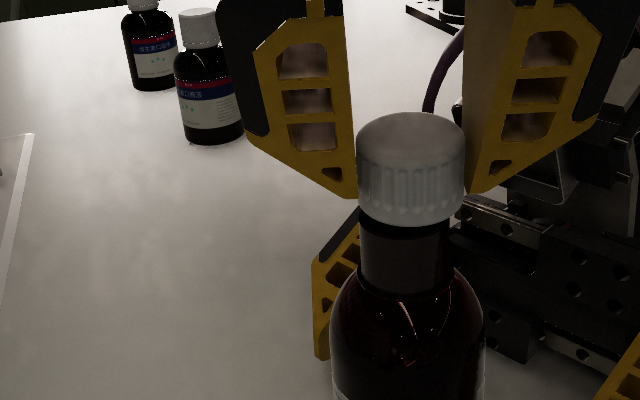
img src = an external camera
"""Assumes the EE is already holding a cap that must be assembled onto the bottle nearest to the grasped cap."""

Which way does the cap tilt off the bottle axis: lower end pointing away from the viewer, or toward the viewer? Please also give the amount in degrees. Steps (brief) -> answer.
If it were straight, the cap would be seen about 61° from end-on
It's seen about 56° from end-on
Its back end leans 61 - 56 = 5° toward the viewer, so its lower end points away from the viewer
Answer: 5 degrees away
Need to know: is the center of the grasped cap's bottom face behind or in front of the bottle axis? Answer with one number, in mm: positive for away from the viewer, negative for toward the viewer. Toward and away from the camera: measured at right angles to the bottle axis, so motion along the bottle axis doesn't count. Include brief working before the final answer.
Lower end at (409, 196), bottle at (403, 216)
Gap along the axis ≈ 4.8 mm
Pushed straight on, it lands at (410, 211)
Its miss has a component of 5.1 px away from the viewer
Scale that way ≈ 1.76 px/mm
Offset = 5.1 / 1.76 = 2.9 mm
Answer: 2.9
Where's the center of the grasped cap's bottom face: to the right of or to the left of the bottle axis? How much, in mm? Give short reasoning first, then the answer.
Lower end at (409, 196), bottle at (403, 216)
Gap along the axis ≈ 4.8 mm
Pushed straight on, it lands at (410, 211)
Its miss has a component of 6.5 px to the right
Scale that way ≈ 3.54 px/mm
Offset = 6.5 / 3.54 = 1.8 mm
Answer: 1.8 mm right
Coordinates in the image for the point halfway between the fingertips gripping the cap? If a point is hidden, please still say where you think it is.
(411, 187)
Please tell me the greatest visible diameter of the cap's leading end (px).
106
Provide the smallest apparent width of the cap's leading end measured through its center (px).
59
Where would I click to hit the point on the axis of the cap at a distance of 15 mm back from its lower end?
(409, 150)
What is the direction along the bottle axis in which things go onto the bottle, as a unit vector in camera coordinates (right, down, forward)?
[0.08, 0.88, 0.48]
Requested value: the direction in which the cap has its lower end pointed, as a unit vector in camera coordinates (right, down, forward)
[0.07, 0.83, 0.56]
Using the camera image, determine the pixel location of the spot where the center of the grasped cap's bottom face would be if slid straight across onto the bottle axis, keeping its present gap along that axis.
(403, 201)
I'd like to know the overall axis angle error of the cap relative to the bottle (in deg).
5
